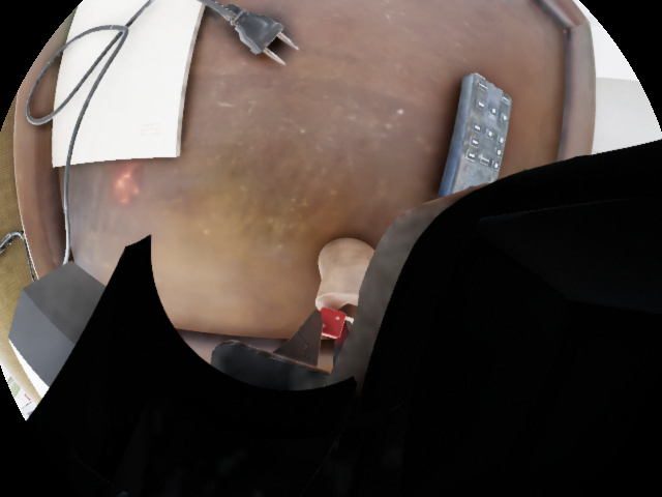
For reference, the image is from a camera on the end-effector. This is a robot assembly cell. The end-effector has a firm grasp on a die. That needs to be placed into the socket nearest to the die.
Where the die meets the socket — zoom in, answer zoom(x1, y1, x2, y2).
zoom(260, 230, 420, 390)
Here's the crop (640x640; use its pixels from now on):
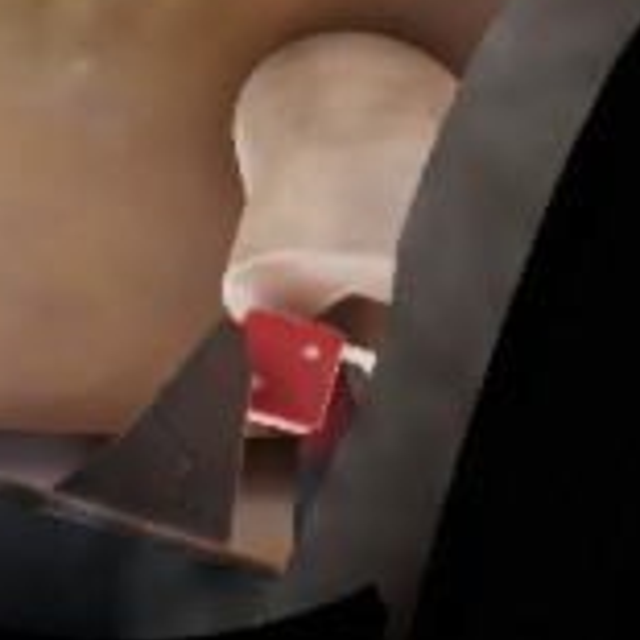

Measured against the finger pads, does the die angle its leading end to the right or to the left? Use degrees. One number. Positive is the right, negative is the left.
-1

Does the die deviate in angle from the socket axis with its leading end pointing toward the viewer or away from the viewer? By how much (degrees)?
toward, 11°

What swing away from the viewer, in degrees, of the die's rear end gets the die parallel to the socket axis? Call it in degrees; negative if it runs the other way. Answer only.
-11

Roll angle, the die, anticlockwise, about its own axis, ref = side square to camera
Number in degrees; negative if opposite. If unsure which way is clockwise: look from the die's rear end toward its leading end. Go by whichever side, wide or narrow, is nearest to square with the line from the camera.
-4

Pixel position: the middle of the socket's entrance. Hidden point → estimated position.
(385, 332)

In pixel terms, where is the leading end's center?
(292, 324)

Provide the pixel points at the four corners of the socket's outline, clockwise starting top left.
(298, 327), (352, 290), (478, 335), (412, 367)

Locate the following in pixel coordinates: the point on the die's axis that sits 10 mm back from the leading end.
(272, 392)

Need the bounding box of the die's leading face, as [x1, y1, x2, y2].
[241, 301, 348, 344]

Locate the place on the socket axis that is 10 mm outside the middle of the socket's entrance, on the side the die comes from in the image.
(371, 398)

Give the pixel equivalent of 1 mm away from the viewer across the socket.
2.6

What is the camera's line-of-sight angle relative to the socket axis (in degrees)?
69°

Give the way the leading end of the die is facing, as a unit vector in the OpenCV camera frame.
[0.27, -0.88, 0.40]

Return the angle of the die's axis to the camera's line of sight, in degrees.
81°

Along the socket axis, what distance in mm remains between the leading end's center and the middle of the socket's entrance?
1.7 mm

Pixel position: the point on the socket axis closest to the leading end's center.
(382, 343)

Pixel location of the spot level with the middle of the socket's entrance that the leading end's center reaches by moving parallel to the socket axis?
(295, 313)

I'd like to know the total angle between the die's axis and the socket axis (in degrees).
11°
